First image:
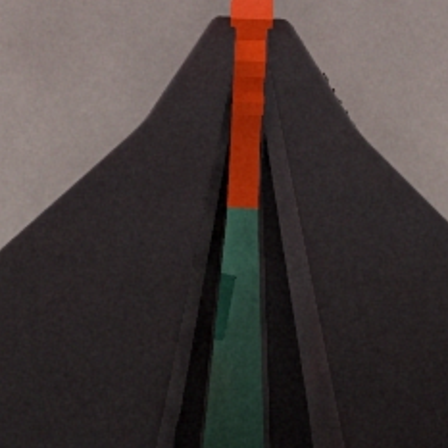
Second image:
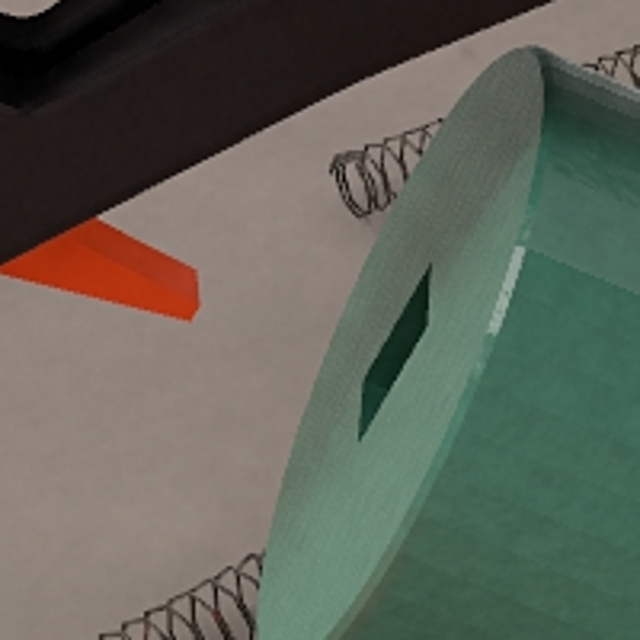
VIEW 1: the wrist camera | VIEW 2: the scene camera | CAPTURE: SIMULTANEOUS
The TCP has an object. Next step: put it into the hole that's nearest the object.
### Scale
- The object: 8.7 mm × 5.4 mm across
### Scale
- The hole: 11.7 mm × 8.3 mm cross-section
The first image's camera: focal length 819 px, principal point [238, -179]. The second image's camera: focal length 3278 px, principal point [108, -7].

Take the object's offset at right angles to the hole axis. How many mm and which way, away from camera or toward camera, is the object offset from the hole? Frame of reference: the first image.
4.2 mm away from the camera.

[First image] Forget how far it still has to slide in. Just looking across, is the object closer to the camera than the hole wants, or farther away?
farther away

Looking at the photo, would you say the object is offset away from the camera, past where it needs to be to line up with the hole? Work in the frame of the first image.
Yes

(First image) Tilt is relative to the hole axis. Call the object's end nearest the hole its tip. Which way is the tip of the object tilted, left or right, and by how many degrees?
Right, 4.8 degrees

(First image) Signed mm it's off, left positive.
-3.4 mm

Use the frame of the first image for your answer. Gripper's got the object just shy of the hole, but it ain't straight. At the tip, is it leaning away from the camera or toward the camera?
Away

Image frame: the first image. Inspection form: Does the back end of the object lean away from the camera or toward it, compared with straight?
The back end leans 7.0° toward the camera.

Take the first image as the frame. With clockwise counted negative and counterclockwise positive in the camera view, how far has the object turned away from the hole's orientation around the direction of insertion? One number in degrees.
+8.3°

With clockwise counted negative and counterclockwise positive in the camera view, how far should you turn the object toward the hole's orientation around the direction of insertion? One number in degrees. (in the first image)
-8.3°

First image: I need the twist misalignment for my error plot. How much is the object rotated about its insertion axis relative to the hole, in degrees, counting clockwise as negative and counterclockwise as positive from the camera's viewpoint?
8.3°
